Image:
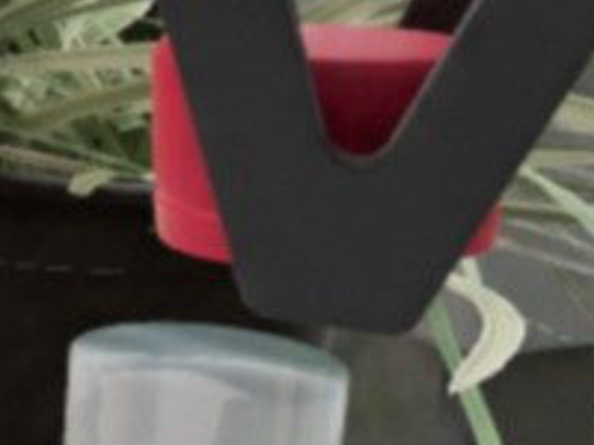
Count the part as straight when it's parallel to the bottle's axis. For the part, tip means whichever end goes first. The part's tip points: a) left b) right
b
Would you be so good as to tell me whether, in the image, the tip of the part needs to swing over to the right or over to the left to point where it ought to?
It needs to swing 7° over to the left.
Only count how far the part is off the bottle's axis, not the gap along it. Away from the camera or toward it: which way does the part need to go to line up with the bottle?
toward
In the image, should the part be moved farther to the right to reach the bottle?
No
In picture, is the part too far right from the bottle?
Yes
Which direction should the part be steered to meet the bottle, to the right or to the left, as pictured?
It should be steered to the left.
